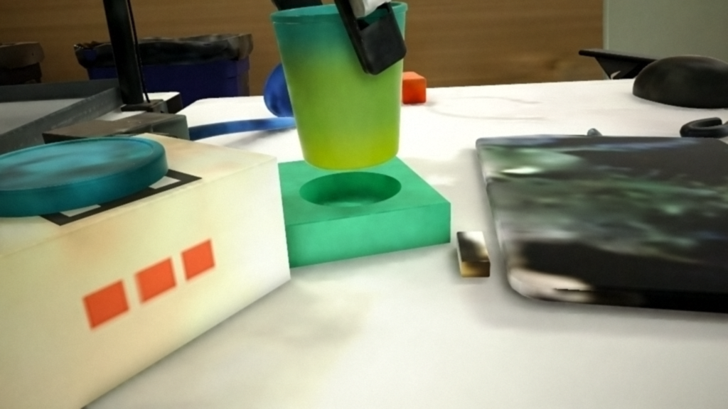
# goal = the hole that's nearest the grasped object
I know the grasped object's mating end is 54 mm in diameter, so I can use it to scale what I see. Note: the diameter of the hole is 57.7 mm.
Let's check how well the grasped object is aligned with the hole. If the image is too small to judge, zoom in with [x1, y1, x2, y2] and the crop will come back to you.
[210, 10, 490, 290]
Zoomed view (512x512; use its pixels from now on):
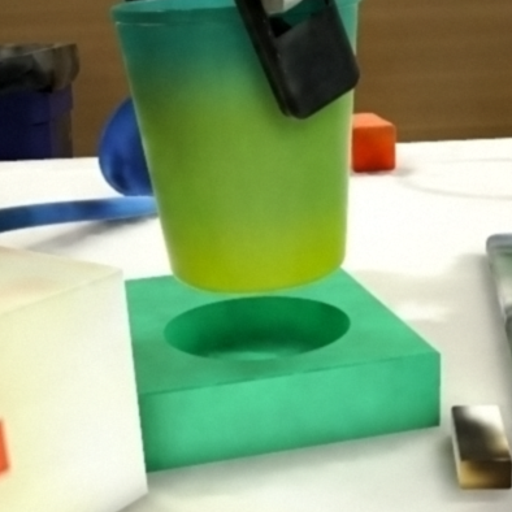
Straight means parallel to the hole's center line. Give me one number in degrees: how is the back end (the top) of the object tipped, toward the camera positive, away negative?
+2.3°
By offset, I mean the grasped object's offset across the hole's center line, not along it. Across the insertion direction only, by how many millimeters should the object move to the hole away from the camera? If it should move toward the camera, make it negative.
+7.0 mm
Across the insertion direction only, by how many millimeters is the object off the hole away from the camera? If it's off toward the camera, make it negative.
-7.0 mm
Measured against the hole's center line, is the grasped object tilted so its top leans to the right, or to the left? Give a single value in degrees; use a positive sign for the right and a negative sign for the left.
-1.4
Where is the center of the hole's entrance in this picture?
(256, 325)
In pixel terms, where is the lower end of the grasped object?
(258, 266)
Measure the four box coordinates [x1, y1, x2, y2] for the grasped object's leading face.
[172, 240, 344, 296]
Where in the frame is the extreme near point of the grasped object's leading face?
(260, 296)
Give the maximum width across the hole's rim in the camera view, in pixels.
187
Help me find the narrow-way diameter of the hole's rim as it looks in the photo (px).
63
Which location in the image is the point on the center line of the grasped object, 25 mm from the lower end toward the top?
(251, 182)
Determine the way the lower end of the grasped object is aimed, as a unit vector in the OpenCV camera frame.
[0.07, 0.91, 0.40]
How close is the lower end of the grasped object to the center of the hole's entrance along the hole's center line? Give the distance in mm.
20.9 mm
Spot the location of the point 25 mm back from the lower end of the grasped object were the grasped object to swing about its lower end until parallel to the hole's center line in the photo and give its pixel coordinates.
(253, 181)
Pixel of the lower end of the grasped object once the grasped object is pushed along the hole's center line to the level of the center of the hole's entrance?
(262, 332)
